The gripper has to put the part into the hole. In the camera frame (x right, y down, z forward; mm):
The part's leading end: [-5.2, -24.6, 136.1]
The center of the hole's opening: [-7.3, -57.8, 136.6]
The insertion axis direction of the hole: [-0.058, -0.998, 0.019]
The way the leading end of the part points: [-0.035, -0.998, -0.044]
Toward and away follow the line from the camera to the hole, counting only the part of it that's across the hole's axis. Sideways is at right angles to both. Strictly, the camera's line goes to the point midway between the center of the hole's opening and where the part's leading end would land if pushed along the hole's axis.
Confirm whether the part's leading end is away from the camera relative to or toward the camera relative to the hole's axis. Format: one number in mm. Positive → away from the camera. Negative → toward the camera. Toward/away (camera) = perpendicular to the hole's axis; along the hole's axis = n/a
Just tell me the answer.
0.1

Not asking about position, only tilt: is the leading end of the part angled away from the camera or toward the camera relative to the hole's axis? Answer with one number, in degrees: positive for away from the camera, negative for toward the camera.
-4

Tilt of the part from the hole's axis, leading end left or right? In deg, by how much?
1° right
